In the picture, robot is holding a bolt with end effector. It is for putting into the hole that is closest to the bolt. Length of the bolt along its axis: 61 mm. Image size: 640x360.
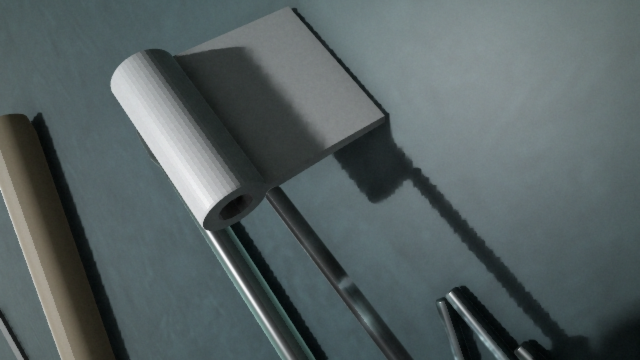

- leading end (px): (271, 191)
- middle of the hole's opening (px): (236, 206)
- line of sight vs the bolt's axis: 69°
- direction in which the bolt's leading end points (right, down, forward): [-0.59, -0.73, 0.33]
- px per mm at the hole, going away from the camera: 1.6
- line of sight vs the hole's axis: 68°
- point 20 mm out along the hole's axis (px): (283, 274)
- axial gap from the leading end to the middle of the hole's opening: 0.0033 m
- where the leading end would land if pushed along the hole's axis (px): (264, 180)
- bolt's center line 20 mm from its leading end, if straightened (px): (322, 259)
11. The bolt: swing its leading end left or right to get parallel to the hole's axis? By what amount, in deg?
1° right
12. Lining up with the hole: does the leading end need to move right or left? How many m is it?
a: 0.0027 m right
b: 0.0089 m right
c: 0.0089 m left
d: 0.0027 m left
c
